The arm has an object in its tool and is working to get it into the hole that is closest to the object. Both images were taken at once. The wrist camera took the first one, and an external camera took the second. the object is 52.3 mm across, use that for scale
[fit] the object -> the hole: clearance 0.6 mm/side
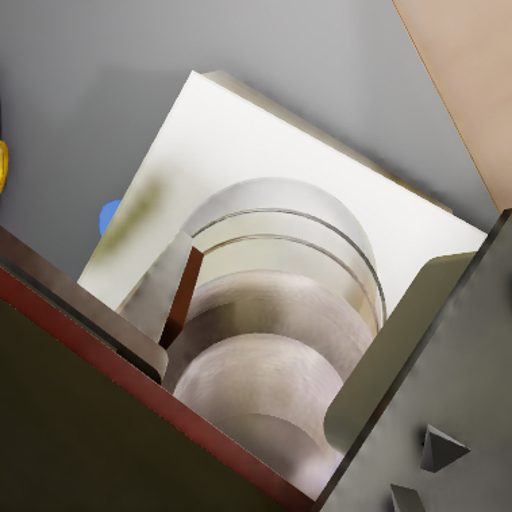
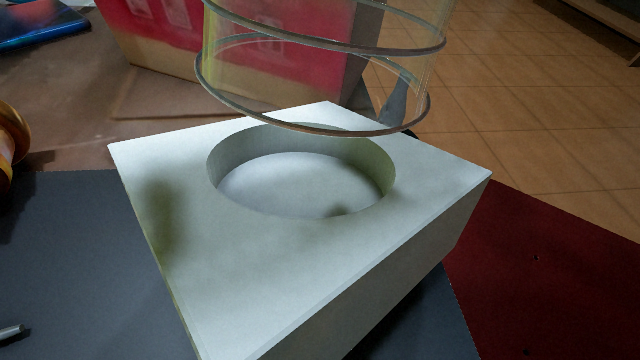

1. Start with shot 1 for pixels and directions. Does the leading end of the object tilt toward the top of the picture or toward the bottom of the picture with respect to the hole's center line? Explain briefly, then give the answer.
Leading end at (269, 319)
50 mm back along its center line: (259, 427)
If it were straight, that would be at (292, 389)
The difference has a component of 39.5 px toward the bottom of the picture
At about 5.8 px/mm, that's 39.5 / 5.8 = 6.8 mm
Its tail end leans asin(6.8 / 50) = 8° that way, so its leading end points toward the top of the picture
Answer: Up
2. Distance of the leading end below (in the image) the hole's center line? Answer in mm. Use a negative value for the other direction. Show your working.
Leading end at (269, 319), hole at (271, 283)
Gap along the axis ≈ 23.6 mm
Pushed straight in, it lands at (261, 297)
Its miss has a component of 14.0 px toward the bottom of the picture
Scale that way ≈ 3.93 px/mm
Offset = 14.0 / 3.93 = 3.6 mm
Answer: +3.6
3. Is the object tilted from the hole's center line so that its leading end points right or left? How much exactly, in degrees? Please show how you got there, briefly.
Leading end at (269, 319)
50 mm back along its center line: (259, 427)
If it were straight, that would be at (292, 389)
The difference has a component of 31.9 px left
At about 5.93 px/mm, that's 31.9 / 5.93 = 5.4 mm
Its tail end leans asin(5.4 / 50) = 6° that way, so its leading end points right
Answer: Right, 6°
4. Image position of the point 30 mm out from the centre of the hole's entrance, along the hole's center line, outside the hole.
(283, 309)
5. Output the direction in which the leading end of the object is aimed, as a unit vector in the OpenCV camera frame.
[0.05, -0.22, 0.97]
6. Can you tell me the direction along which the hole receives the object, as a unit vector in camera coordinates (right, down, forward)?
[-0.06, -0.09, 0.99]
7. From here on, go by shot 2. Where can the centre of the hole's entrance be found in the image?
(303, 156)
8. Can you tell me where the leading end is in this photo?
(317, 76)
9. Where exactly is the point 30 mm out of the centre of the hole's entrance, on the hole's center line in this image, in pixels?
(309, 43)
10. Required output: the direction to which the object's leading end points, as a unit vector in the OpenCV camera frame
[-0.16, 0.73, 0.67]
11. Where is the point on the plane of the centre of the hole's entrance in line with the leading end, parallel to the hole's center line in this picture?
(311, 163)
